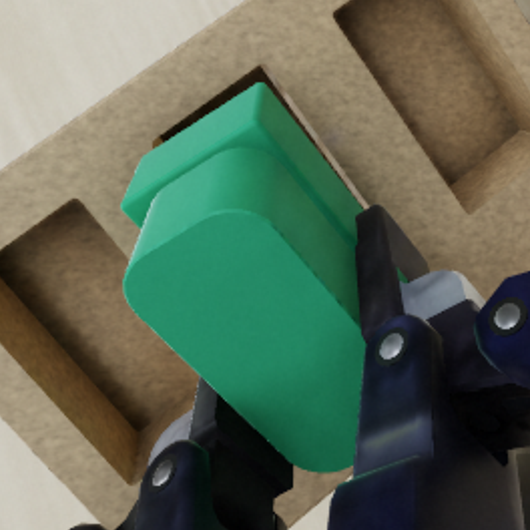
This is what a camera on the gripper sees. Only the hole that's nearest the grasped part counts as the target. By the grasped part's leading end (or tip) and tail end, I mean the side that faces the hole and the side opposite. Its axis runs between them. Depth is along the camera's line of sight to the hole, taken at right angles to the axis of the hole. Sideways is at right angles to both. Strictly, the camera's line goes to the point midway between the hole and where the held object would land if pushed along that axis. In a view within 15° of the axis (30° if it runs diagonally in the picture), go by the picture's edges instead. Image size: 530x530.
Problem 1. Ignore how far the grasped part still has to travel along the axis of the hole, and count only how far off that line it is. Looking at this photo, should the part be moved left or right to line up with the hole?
It should be moved right.

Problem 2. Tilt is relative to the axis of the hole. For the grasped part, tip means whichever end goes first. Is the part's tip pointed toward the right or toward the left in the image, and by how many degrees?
Toward the right, 17°

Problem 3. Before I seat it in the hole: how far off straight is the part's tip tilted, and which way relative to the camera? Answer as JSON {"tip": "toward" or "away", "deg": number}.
{"tip": "toward", "deg": 13}

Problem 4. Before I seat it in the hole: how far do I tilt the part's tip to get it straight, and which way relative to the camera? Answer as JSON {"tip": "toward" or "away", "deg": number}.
{"tip": "away", "deg": 13}
